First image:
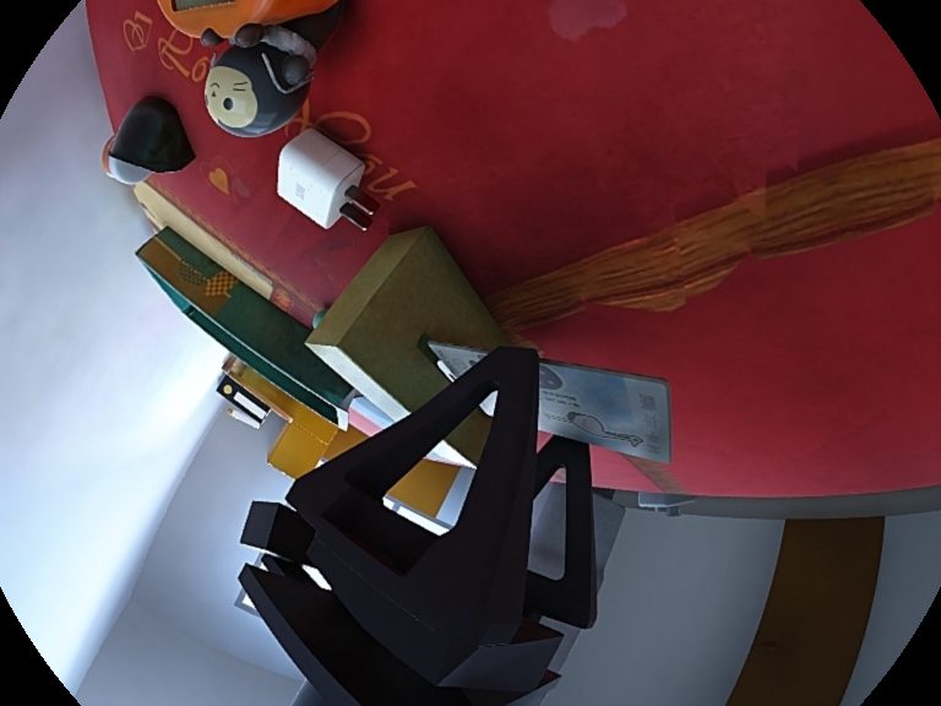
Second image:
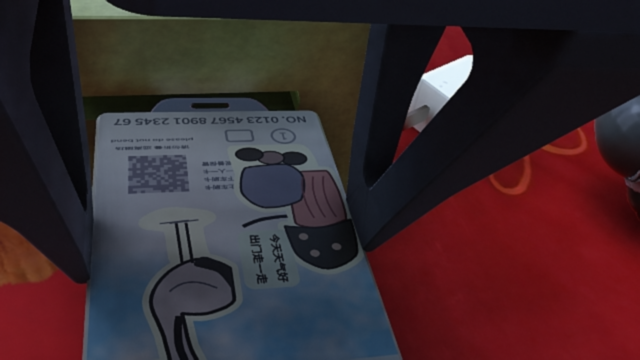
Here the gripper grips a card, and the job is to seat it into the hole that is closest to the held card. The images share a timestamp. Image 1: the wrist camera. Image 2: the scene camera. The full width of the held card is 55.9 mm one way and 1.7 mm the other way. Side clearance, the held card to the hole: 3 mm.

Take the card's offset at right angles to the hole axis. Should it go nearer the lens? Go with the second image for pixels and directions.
No
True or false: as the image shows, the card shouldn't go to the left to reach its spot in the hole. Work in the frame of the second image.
False
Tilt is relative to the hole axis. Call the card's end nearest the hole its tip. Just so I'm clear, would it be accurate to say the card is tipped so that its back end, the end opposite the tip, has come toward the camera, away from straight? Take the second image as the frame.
Yes
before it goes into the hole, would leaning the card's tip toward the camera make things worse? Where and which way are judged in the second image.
no
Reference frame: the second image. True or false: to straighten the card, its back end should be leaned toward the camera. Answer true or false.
false
